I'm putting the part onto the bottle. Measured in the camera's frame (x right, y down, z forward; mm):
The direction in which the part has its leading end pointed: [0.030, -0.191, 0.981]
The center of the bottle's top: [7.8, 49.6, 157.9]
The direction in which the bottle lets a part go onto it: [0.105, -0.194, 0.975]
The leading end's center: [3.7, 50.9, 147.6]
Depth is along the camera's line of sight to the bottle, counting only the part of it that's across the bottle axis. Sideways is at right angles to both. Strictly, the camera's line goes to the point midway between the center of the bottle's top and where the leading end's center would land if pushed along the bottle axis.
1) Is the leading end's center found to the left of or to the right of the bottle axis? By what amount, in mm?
3 mm left
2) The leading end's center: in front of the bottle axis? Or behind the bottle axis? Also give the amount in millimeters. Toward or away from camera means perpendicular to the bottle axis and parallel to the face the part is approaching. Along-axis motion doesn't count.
0 mm
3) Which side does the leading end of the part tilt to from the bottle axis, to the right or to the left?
left
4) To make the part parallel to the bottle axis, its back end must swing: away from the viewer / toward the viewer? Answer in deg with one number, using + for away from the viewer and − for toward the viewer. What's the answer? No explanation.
1
